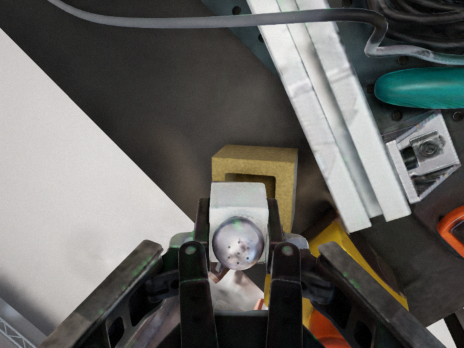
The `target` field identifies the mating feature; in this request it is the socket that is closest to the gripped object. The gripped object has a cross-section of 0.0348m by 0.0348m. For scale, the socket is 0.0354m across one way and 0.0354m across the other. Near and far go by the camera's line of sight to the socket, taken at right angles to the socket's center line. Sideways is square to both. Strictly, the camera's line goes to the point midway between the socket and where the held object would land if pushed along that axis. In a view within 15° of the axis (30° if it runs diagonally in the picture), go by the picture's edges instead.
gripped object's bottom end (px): [237, 207]
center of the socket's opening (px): [249, 198]
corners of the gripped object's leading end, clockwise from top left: [211, 180], [264, 182], [261, 233], [209, 231]
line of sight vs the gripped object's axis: 15°
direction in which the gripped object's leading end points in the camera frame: [0.01, -0.16, 0.99]
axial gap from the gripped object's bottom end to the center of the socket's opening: 16.0 mm
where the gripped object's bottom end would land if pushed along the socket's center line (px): [242, 198]
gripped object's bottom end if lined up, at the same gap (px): [244, 207]
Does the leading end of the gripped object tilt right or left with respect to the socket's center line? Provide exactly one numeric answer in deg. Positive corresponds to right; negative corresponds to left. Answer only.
-8
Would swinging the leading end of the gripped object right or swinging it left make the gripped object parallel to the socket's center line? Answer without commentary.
right
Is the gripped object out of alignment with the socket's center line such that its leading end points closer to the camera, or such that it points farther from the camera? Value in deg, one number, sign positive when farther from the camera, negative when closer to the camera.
13
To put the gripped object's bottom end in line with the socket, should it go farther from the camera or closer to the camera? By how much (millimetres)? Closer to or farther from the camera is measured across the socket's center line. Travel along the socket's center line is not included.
closer, 2.9 mm
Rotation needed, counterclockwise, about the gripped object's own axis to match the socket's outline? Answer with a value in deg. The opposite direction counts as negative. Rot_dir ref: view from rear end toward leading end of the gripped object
1
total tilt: 16°
